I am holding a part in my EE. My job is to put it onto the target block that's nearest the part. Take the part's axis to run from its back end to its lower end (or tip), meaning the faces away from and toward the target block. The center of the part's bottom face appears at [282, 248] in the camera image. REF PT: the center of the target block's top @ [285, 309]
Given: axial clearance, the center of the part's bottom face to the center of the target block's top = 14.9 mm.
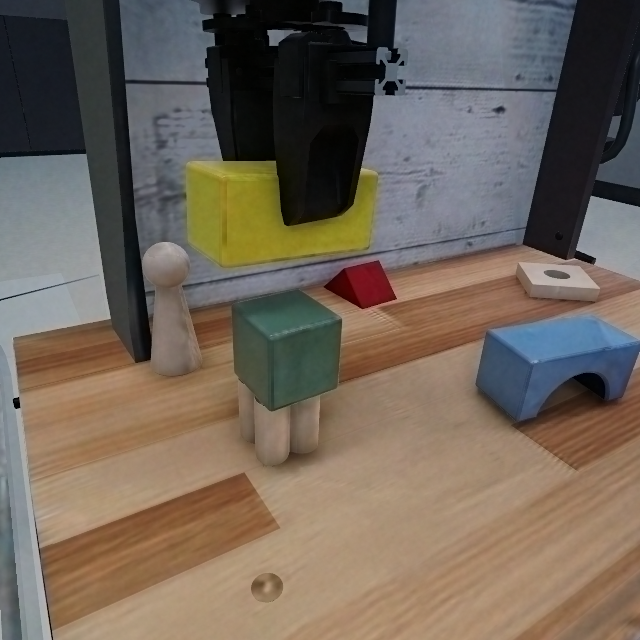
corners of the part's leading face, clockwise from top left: [186, 245], [326, 231], [371, 251], [221, 270]
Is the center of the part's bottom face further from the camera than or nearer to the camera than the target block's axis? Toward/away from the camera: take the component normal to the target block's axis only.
further
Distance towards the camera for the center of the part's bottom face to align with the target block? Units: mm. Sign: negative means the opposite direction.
+20
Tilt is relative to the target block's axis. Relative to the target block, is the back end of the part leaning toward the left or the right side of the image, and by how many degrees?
Toward the right side, 2 degrees
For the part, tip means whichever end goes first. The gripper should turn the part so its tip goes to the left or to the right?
So the tip goes to the right.
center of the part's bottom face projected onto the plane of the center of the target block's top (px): [281, 286]
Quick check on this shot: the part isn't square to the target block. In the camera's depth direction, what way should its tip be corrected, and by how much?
Away from the camera, 2°
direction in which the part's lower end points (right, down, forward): [-0.08, 0.91, 0.41]
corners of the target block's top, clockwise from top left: [229, 302], [299, 286], [344, 317], [268, 337]
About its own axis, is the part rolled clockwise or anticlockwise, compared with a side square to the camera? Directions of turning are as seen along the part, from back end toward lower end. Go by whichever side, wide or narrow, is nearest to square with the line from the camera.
anticlockwise
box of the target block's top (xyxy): [229, 286, 344, 337]
